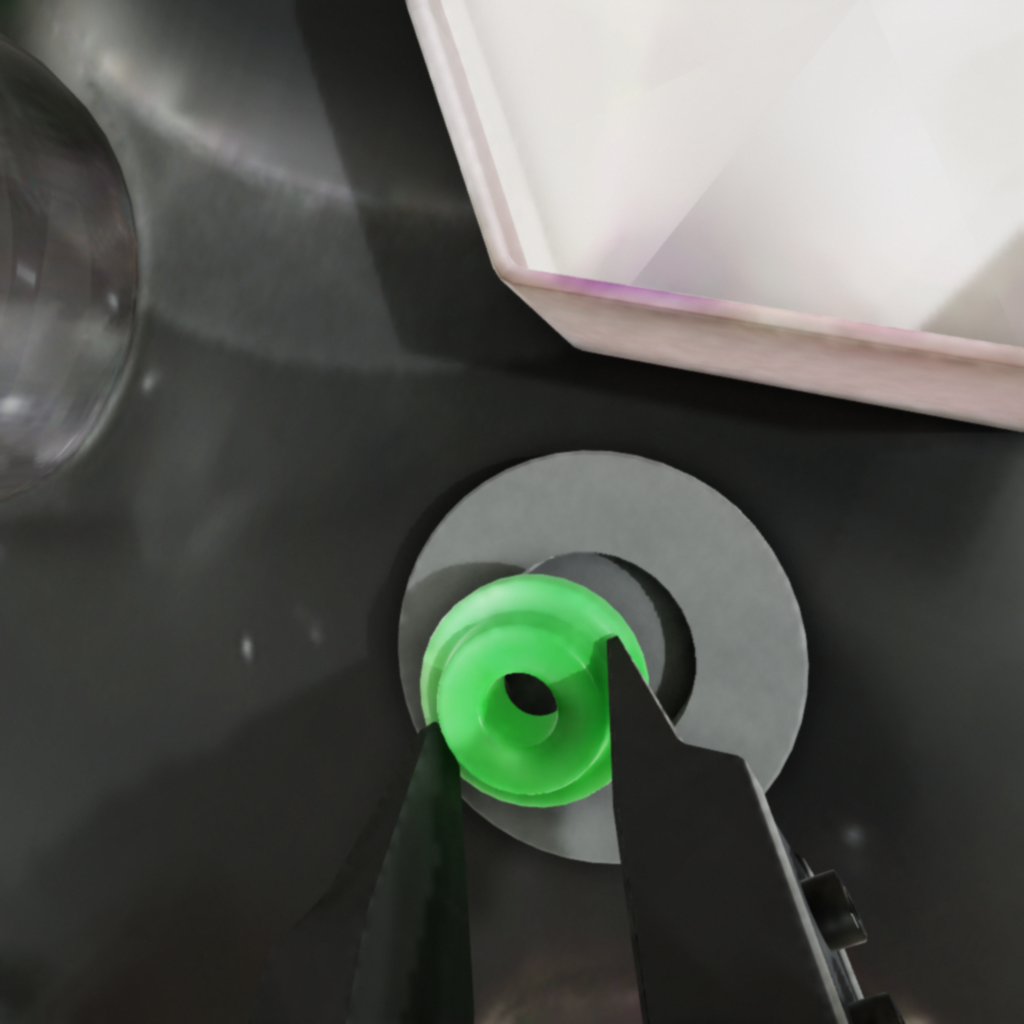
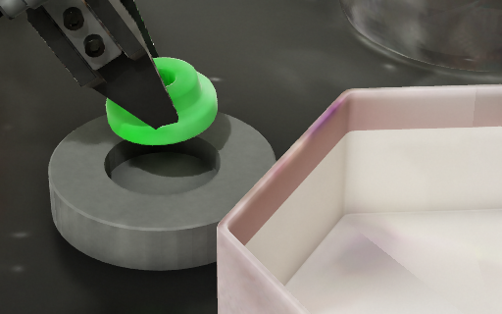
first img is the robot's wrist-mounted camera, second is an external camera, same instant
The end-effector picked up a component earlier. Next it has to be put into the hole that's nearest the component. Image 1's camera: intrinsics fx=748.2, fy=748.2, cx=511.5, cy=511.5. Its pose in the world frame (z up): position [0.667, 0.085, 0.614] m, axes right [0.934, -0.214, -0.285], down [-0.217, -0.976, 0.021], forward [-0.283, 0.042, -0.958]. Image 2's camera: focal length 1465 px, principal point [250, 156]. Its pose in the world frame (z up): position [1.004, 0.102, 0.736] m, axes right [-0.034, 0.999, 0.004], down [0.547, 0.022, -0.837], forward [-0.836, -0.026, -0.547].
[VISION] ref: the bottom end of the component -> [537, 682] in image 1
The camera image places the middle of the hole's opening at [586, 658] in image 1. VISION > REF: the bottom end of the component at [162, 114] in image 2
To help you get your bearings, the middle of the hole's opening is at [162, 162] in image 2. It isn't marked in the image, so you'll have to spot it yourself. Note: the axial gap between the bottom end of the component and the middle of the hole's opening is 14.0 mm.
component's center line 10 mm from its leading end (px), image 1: [523, 704]
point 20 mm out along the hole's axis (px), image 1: [559, 688]
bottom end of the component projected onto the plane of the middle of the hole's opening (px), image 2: [164, 153]
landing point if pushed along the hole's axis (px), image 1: [558, 662]
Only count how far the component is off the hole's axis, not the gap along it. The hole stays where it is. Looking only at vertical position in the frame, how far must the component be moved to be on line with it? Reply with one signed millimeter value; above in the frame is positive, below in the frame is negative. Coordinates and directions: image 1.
+1 mm
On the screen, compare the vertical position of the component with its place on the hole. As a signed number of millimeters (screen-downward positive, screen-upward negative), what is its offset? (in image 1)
+1 mm
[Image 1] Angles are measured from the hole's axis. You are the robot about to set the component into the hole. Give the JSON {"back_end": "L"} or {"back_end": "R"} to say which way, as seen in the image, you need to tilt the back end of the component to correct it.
{"back_end": "L"}
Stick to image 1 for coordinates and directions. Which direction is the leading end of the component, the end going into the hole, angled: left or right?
left
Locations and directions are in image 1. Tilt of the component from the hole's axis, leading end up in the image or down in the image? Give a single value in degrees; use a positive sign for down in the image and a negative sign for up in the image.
-3
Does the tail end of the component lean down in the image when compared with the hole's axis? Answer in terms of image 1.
yes
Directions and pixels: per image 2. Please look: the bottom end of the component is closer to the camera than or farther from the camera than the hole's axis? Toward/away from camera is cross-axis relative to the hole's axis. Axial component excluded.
farther
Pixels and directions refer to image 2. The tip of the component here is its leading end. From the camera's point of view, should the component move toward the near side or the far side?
Toward the near side.
